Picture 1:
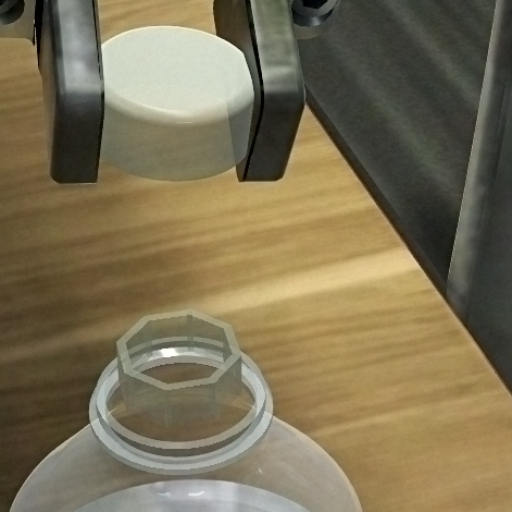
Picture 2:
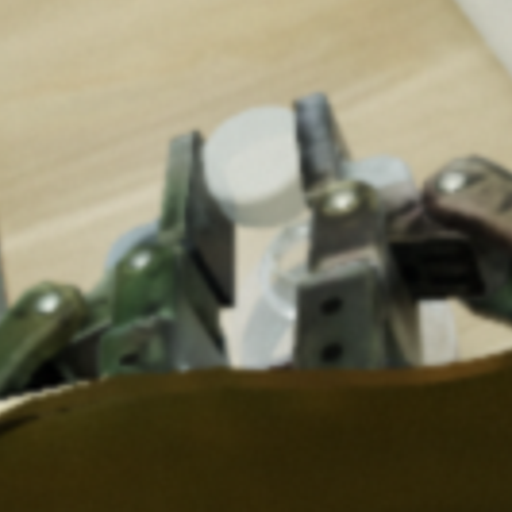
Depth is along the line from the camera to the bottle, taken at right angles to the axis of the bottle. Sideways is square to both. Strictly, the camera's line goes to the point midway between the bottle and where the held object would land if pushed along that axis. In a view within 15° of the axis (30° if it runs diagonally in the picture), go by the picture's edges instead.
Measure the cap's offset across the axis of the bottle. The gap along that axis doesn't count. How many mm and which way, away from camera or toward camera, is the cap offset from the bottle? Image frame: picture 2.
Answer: 4.5 mm toward the camera.
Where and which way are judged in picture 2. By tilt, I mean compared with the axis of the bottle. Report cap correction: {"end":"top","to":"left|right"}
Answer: {"end":"top","to":"right"}
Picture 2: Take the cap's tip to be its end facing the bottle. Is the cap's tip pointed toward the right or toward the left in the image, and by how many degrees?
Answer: Toward the right, 5°
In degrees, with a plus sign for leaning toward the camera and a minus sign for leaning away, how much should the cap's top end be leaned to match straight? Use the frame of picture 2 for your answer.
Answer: +3°
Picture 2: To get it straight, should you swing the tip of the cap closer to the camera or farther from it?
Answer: farther
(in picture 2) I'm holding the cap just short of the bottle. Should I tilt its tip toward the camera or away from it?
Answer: Away from the camera.
